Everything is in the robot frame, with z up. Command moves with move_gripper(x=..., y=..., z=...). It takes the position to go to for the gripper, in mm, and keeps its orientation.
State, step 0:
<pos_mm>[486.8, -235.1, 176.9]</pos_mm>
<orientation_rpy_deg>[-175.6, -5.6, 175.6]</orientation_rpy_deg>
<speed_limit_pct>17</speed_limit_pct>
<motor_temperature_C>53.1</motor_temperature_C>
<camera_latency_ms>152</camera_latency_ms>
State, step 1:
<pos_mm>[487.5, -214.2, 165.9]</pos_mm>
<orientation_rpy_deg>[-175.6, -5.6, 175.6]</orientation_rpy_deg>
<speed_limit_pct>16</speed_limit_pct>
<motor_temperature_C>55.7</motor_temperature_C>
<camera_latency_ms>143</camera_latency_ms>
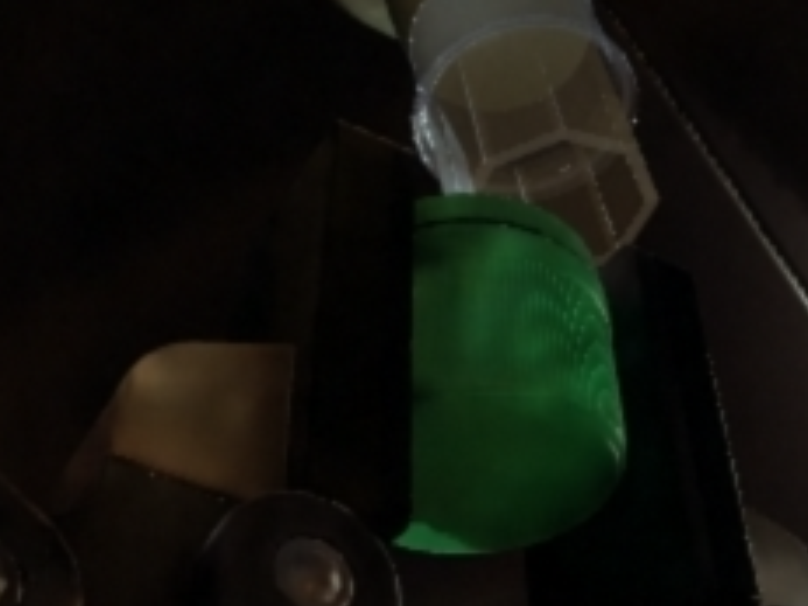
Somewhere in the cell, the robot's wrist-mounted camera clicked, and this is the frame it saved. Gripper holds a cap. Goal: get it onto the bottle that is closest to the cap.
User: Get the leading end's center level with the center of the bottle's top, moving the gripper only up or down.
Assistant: move_gripper(x=487.5, y=-214.2, z=158.6)
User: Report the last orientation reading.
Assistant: [-175.6, -5.6, 175.6]
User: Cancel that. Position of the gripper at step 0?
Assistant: [486.8, -235.1, 176.9]
